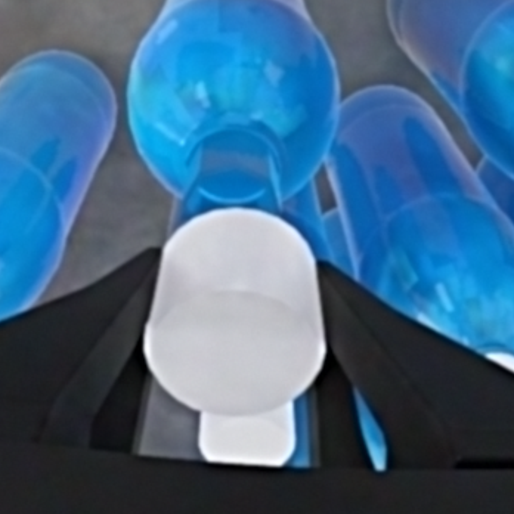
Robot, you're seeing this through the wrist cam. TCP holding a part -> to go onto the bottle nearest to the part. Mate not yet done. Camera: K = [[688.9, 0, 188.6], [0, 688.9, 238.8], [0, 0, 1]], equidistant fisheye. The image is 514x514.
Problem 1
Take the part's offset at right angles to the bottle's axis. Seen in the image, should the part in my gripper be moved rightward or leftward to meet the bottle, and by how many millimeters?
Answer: Leftward, 1.6 mm
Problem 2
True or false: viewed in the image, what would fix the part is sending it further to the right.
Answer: False
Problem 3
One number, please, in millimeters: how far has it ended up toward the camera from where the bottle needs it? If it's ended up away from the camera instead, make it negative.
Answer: +6.4 mm
